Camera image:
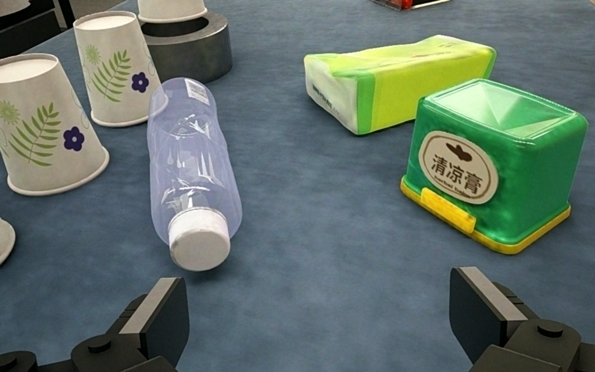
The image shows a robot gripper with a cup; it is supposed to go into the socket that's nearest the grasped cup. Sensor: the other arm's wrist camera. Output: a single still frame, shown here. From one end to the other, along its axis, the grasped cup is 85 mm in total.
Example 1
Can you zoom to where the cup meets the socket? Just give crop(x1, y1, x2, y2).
crop(120, 0, 250, 130)
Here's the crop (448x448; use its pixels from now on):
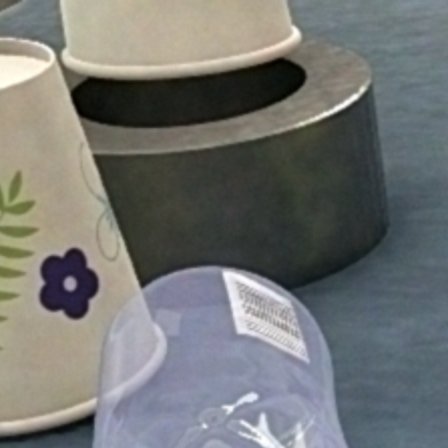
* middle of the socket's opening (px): [184, 87]
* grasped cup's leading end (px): [180, 53]
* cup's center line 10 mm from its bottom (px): [173, 20]
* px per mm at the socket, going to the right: 3.2
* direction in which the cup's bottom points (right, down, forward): [0.05, 0.84, 0.54]
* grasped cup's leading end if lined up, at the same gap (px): [178, 57]

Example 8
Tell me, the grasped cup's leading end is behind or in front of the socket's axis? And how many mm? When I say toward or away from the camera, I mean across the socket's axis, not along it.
behind, 4 mm

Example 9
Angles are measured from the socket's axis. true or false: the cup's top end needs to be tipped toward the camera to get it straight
true

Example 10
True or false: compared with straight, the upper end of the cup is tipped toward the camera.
False
